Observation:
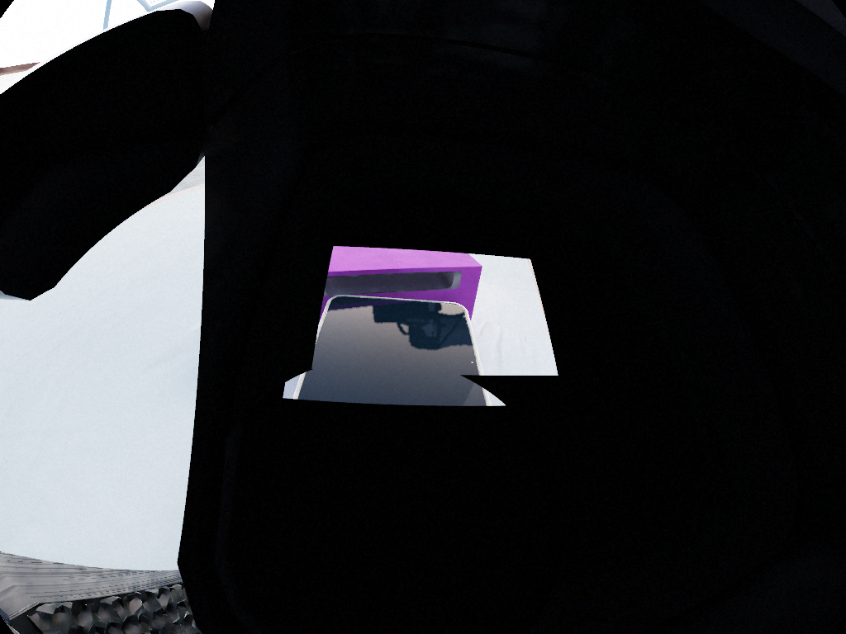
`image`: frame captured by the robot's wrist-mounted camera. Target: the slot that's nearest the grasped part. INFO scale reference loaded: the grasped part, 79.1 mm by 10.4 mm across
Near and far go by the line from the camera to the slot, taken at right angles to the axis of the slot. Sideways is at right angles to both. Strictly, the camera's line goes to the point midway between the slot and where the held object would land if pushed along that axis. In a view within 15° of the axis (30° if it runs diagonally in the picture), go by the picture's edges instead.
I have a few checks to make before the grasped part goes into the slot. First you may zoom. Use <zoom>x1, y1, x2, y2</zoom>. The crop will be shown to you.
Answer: <zoom>250, 180, 520, 450</zoom>
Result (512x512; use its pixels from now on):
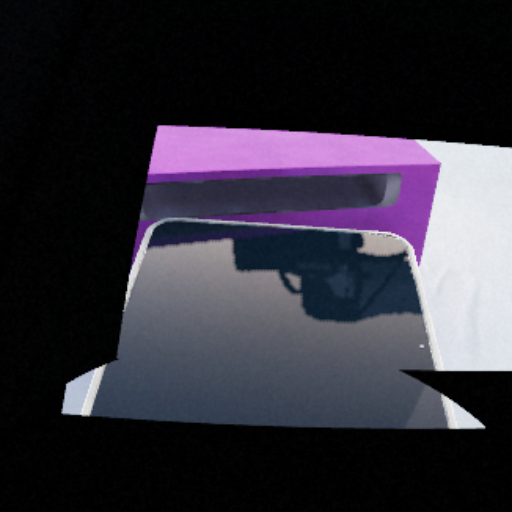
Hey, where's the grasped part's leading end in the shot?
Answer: (280, 236)
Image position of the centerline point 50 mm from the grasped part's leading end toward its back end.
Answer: (274, 342)
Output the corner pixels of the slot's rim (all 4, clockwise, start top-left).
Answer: (141, 185), (388, 175), (383, 205), (142, 218)
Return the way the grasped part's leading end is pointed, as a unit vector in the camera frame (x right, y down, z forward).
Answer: [-0.03, -0.54, 0.84]
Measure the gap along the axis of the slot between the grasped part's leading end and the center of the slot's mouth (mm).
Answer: 12.8 mm
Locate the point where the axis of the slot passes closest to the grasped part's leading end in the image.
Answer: (280, 214)
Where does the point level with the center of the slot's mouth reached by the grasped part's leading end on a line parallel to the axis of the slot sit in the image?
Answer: (269, 217)
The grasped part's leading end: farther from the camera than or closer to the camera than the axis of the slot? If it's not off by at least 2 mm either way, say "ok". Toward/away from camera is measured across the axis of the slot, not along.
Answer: farther
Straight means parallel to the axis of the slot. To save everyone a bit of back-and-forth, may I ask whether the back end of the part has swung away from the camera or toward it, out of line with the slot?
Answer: Toward
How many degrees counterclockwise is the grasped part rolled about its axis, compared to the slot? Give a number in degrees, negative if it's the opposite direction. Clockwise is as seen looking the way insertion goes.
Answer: 1
